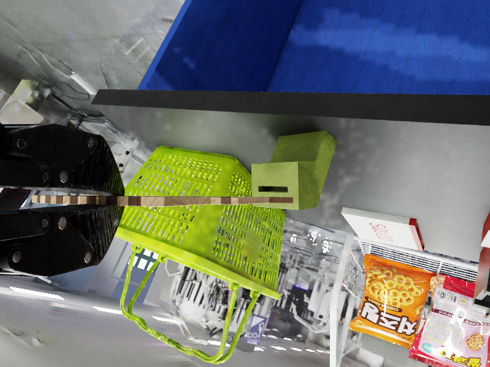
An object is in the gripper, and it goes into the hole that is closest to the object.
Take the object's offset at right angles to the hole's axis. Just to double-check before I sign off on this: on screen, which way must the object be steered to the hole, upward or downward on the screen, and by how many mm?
Upward, 9.2 mm
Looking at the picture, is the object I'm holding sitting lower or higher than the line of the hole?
lower
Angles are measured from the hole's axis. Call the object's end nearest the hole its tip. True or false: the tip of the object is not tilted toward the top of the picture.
True
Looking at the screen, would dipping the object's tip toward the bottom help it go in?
No
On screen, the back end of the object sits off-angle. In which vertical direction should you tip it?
Down
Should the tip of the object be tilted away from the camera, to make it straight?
No
